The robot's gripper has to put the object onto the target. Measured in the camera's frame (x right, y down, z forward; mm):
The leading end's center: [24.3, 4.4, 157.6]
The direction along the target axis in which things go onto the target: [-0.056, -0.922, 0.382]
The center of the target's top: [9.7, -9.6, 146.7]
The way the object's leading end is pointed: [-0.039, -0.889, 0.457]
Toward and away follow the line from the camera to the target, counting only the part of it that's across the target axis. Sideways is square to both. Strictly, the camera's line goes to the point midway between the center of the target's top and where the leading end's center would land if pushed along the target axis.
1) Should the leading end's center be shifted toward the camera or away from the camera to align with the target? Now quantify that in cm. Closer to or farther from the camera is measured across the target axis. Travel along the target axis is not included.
1.73 cm toward
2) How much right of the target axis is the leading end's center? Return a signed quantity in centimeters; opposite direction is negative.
1.17
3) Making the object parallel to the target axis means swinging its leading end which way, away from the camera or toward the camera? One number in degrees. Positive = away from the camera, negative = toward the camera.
-5
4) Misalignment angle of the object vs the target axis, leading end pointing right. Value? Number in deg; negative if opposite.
0
